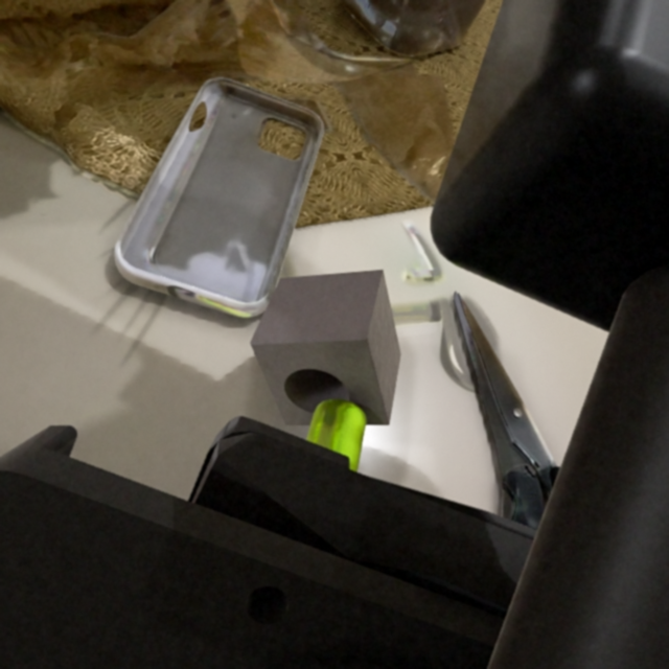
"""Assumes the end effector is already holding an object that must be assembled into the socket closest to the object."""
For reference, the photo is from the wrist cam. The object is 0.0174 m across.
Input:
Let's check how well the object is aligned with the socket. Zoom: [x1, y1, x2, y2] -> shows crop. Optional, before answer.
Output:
[220, 300, 440, 520]
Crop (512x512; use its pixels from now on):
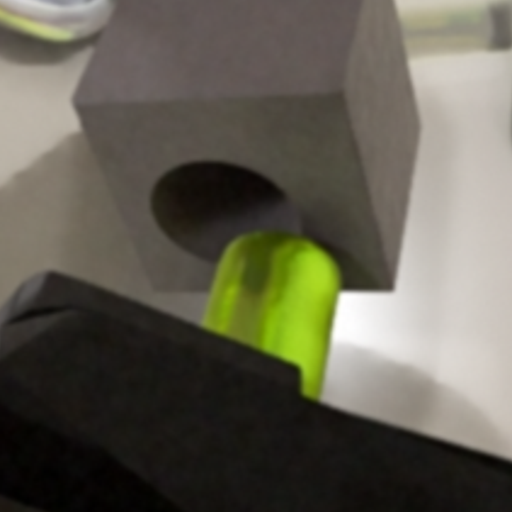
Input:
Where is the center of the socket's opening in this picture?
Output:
(224, 215)
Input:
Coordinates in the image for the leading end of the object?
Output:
(282, 267)
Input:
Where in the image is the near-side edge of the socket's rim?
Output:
(237, 164)
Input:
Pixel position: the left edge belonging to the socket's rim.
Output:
(150, 195)
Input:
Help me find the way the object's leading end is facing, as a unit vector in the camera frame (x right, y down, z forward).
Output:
[0.19, -0.65, 0.74]
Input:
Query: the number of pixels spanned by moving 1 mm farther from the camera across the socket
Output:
4.7
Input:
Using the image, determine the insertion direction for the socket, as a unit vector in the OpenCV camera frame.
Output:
[0.20, -0.65, 0.73]
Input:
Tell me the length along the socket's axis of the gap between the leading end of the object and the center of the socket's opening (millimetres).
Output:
3.2
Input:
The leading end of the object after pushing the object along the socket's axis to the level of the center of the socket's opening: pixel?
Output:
(286, 250)
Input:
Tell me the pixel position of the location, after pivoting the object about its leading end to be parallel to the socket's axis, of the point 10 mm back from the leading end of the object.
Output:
(268, 324)
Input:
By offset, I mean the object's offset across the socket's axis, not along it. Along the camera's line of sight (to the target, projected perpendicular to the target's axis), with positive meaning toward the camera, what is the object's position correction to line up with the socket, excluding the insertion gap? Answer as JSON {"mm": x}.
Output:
{"mm": 3.6}
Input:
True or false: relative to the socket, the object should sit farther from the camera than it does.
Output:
False
